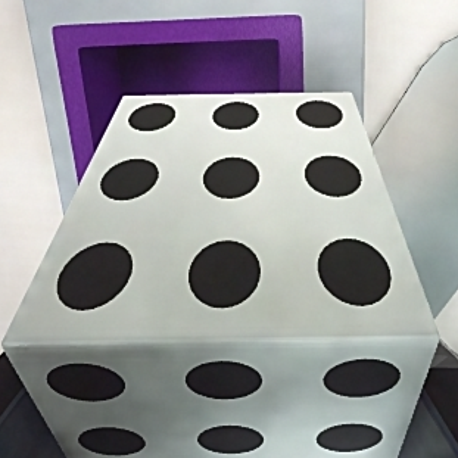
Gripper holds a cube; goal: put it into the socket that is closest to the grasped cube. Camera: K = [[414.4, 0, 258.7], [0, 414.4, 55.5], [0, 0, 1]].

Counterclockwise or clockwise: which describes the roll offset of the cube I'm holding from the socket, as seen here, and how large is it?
Clockwise, 2°.
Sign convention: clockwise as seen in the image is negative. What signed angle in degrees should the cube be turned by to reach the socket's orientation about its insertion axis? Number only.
2
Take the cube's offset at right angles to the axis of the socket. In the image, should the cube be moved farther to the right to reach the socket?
No
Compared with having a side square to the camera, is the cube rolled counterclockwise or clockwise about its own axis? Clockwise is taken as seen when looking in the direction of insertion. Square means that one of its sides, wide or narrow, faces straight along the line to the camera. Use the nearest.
counterclockwise
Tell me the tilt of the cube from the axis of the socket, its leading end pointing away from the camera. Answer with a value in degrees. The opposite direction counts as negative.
-14
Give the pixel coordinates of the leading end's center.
[241, 176]
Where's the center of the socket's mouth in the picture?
[186, 136]
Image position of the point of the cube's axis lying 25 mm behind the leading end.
[238, 257]
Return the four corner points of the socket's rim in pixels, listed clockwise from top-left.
[77, 47], [279, 38], [286, 217], [105, 222]
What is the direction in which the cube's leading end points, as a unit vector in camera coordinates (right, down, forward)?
[-0.01, -0.48, 0.88]
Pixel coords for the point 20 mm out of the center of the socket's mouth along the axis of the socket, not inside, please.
[172, 168]
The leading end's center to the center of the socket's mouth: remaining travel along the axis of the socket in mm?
16.6 mm
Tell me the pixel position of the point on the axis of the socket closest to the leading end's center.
[175, 162]
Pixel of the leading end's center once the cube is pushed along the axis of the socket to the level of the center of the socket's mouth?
[244, 148]
